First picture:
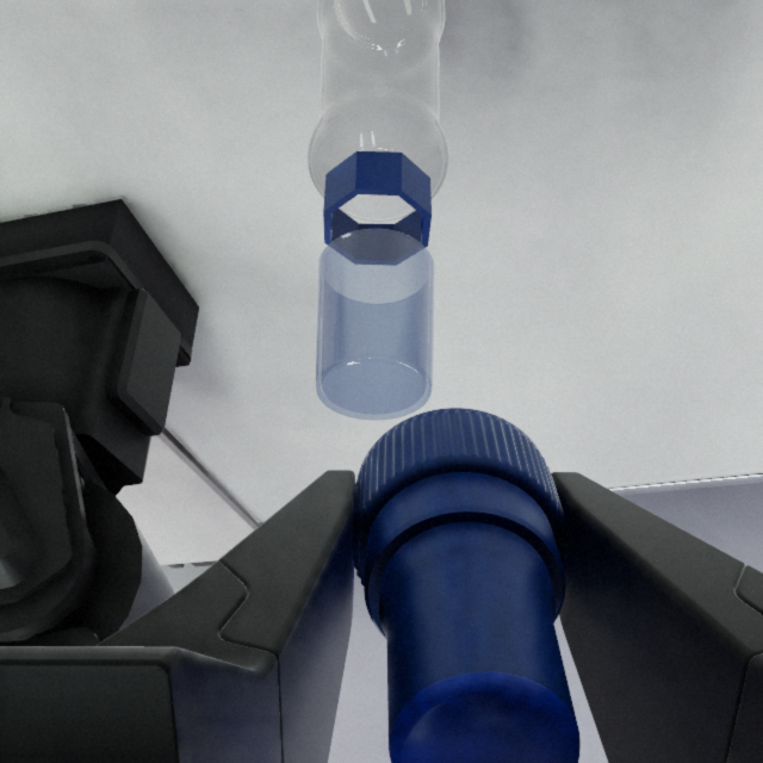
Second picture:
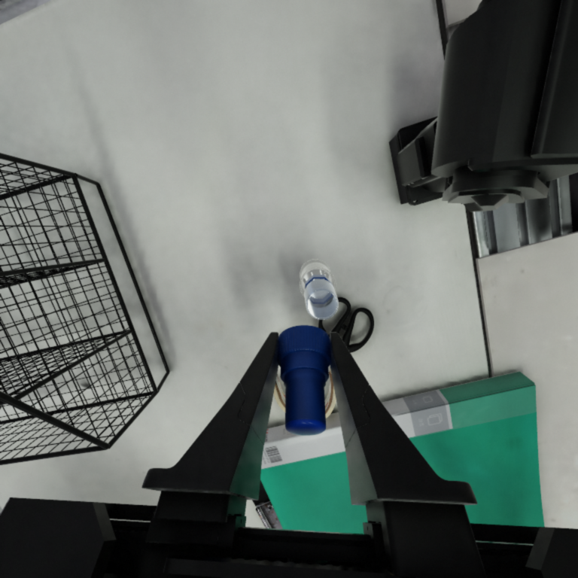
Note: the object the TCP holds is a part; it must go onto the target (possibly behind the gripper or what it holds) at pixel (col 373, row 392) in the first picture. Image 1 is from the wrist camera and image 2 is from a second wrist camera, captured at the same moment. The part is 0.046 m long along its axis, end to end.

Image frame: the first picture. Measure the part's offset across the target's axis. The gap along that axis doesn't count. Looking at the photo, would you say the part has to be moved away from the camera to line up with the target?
Yes
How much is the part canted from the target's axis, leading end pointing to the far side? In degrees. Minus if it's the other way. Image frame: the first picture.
+33
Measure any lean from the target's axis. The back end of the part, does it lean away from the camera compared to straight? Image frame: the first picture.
No
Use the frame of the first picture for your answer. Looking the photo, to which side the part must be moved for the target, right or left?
Left
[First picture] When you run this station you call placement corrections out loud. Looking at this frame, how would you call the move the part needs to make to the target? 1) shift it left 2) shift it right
1
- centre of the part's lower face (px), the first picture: x=452, y=494
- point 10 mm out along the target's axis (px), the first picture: x=372, y=443
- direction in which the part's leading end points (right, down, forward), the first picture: [0.02, -0.40, 0.92]
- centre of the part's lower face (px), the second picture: x=303, y=339
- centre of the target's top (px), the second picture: x=322, y=305
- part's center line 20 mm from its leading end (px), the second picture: x=304, y=374
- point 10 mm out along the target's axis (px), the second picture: x=323, y=309
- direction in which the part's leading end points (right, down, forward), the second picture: [0.02, -0.72, 0.69]
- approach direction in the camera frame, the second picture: [0.06, -0.22, 0.97]
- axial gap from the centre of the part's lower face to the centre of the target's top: 25 mm
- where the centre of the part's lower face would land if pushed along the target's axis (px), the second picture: x=303, y=323
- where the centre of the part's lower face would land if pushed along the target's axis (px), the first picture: x=446, y=352
